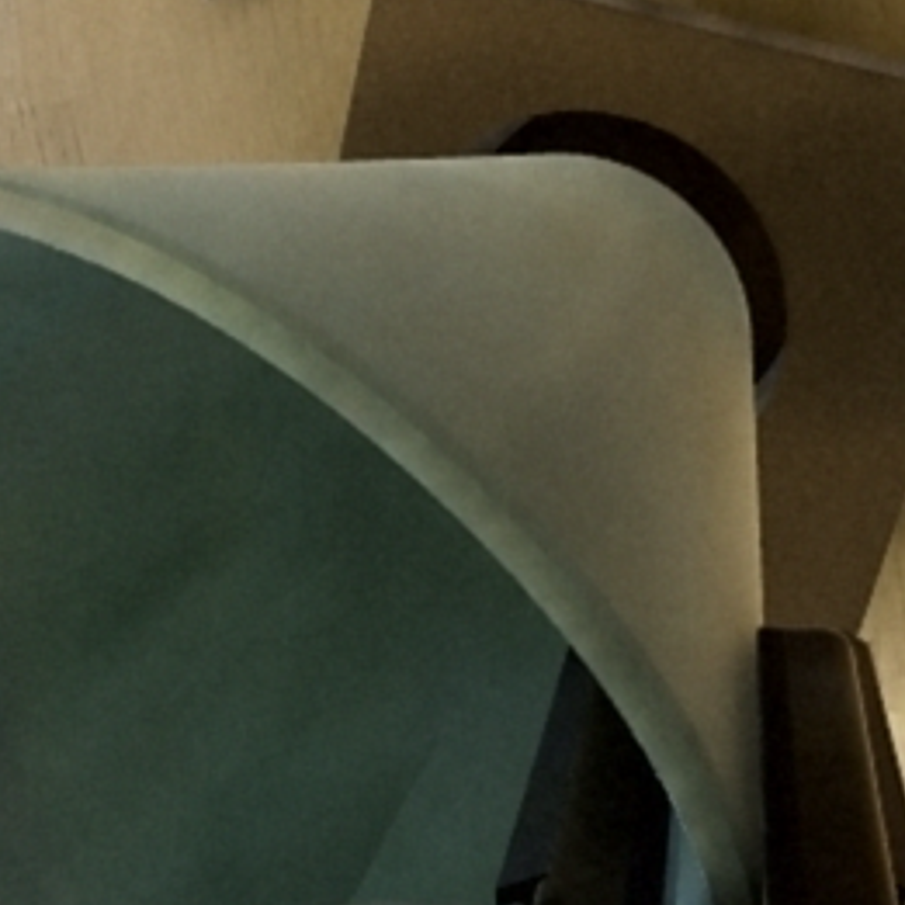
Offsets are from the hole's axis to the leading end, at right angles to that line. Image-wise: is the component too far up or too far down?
Too far up
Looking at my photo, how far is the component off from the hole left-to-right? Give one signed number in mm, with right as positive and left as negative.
+3 mm
